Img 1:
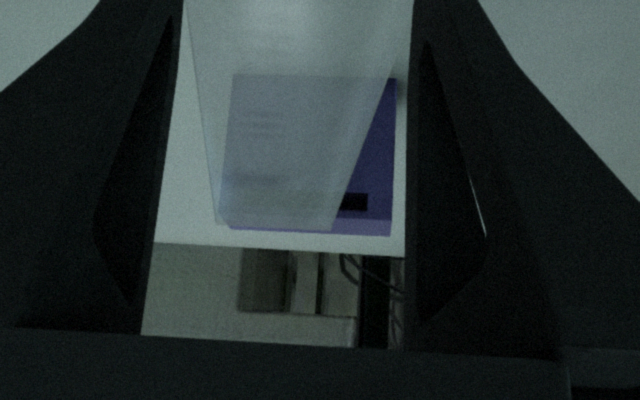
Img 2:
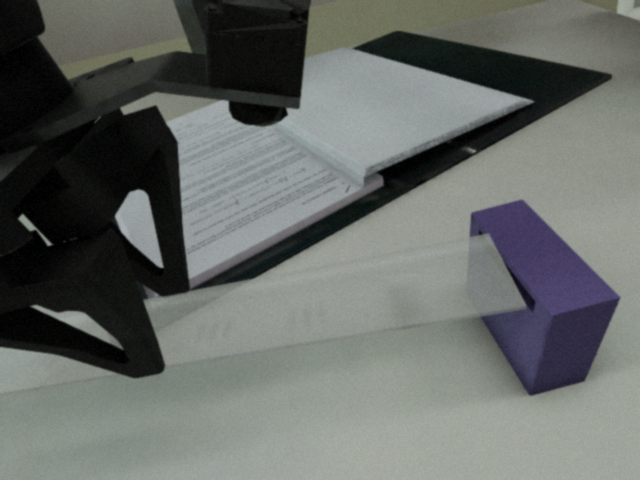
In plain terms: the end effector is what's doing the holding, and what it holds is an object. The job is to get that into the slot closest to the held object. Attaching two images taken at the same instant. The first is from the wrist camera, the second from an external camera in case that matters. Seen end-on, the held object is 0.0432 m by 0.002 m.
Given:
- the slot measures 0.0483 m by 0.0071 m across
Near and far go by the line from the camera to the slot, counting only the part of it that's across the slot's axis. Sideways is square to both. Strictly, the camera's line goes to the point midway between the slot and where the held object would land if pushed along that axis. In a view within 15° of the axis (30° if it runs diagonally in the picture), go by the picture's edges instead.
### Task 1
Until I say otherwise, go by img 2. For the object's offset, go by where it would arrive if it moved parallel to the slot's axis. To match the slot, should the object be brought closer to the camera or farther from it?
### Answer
Farther

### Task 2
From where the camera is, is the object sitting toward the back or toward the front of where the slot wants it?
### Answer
front

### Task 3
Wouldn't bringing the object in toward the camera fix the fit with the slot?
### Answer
No

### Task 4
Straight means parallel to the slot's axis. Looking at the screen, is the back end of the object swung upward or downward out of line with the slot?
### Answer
upward

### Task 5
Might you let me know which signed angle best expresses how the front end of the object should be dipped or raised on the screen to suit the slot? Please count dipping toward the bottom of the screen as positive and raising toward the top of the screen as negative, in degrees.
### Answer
-5°

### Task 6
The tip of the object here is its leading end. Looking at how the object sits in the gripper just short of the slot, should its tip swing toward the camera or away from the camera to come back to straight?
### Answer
Its tip should swing 9° away from the camera.
